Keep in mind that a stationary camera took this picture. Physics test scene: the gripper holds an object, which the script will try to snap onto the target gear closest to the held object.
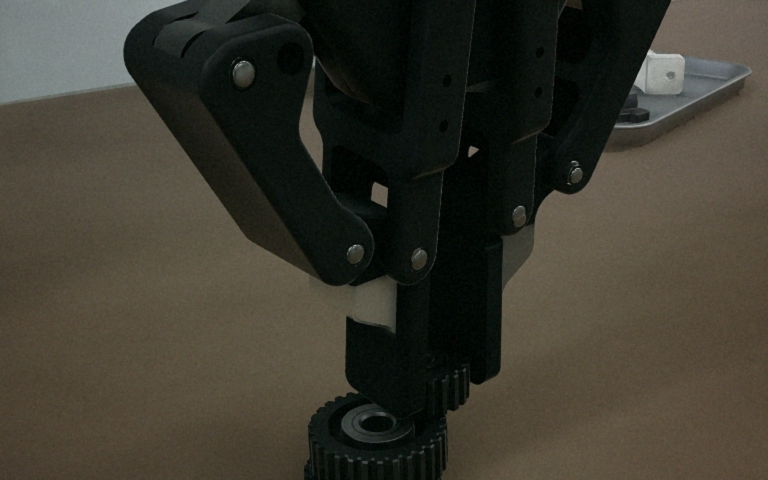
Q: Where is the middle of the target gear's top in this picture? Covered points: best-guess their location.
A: (377, 421)
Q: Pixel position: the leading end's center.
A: (423, 393)
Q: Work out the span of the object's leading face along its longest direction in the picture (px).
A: 92 px
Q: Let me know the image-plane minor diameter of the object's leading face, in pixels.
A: 48 px
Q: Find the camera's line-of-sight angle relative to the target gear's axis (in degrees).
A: 58°
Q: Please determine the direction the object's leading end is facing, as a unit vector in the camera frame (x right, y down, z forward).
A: [0.03, 0.92, 0.39]
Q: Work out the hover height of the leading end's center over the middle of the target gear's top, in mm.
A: 0.5 mm
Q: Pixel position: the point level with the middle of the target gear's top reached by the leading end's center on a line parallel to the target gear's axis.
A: (423, 395)
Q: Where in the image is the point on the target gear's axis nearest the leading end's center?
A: (377, 419)
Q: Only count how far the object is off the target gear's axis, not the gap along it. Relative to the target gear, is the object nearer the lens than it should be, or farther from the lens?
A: Farther
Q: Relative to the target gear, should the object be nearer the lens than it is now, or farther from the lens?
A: Nearer
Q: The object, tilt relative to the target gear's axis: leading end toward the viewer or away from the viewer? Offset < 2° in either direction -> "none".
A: none
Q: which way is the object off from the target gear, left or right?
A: right
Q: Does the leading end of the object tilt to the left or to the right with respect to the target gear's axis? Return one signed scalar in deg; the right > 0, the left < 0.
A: 0
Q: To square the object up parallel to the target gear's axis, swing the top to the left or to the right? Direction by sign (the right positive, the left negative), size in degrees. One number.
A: 0
